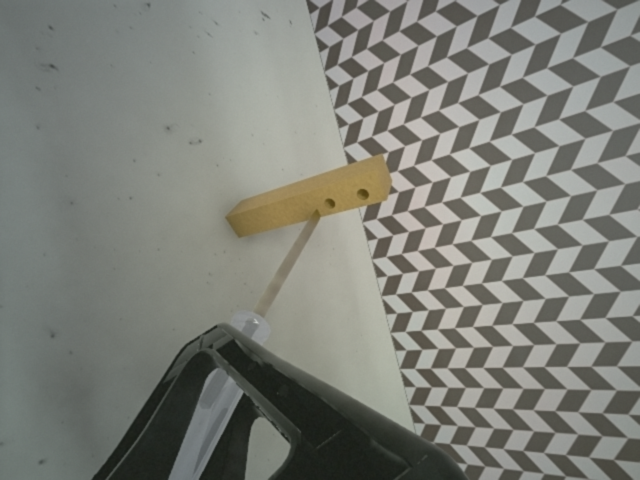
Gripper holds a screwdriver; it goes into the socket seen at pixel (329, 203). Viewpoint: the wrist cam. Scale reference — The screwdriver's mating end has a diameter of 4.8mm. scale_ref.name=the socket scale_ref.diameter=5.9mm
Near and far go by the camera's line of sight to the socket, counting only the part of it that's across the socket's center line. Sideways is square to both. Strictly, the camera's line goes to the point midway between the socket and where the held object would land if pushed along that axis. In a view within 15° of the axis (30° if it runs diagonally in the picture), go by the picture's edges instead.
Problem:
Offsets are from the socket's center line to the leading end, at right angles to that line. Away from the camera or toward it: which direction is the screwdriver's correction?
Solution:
Toward the camera.
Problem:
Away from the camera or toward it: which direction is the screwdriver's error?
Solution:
Away from the camera.
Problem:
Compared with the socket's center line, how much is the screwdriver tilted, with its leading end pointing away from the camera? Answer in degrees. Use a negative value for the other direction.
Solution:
0
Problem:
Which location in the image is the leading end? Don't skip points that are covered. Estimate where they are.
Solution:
[318, 212]
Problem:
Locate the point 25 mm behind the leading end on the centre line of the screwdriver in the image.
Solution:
[301, 241]
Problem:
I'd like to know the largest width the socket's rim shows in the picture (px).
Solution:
12
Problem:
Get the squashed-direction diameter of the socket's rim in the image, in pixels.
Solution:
10
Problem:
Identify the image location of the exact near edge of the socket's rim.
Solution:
[332, 199]
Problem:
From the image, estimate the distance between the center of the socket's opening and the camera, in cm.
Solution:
15.7 cm
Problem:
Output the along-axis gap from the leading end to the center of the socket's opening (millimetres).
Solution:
2.8
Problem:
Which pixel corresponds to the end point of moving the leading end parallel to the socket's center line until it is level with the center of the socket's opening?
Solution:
[320, 209]
